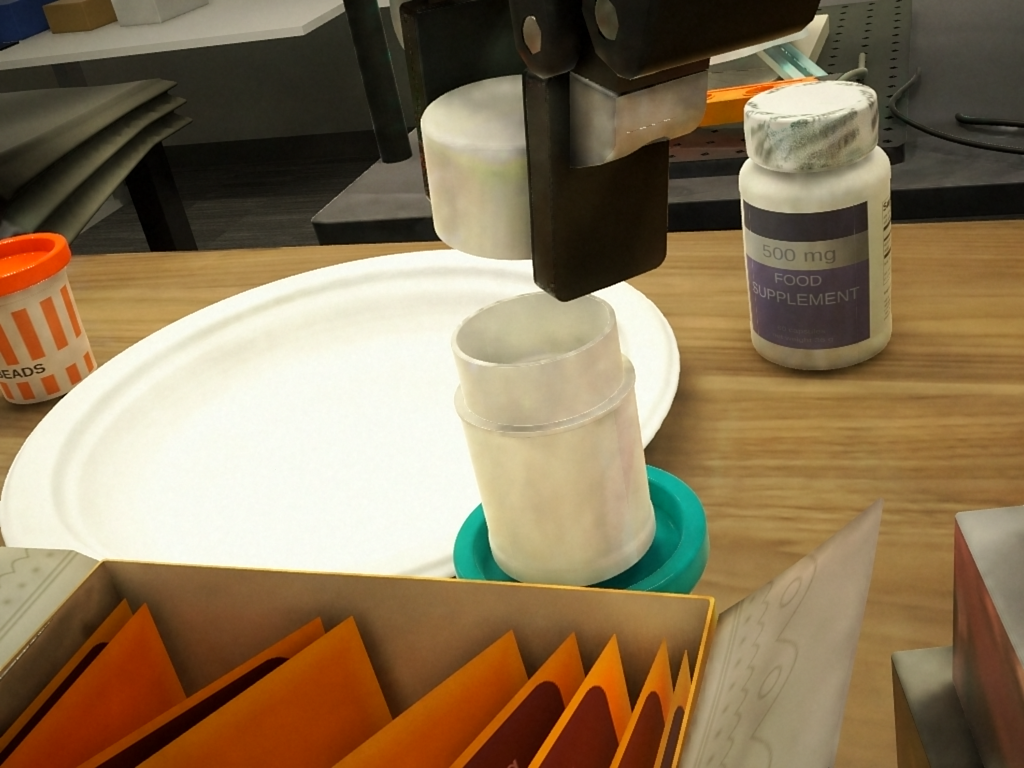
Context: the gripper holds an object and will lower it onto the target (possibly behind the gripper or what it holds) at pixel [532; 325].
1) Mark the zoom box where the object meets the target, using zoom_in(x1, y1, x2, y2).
zoom_in(360, 40, 790, 470)
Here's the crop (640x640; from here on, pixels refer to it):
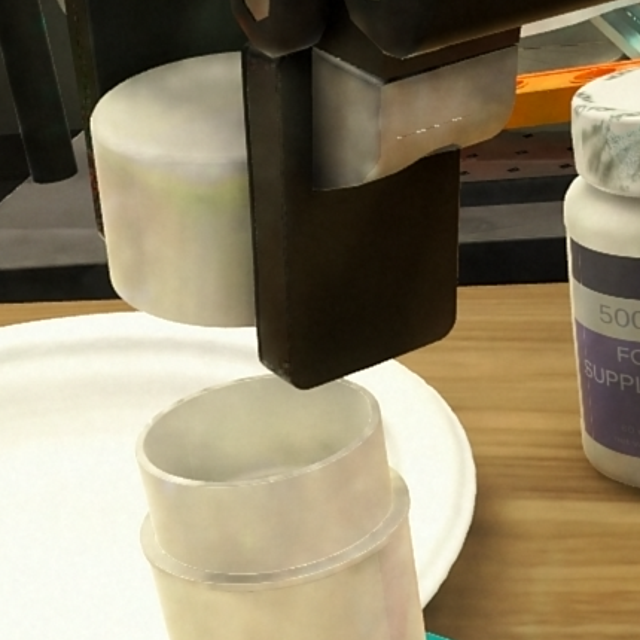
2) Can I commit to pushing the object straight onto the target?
Not yet. Swing the object's upper end 5 degrees to the left and 6 degrees further from the camera, pivoting on its lower end. Move the object 2.9 mm to the left and 4.1 mm nearer to the camera. Then push it straight on.
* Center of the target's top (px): (256, 424)
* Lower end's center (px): (251, 261)
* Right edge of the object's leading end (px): (392, 245)
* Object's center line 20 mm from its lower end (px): (236, 96)
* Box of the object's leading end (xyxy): [111, 201, 393, 330]
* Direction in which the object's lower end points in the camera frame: [0.09, 0.82, 0.57]
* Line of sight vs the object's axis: 64 degrees
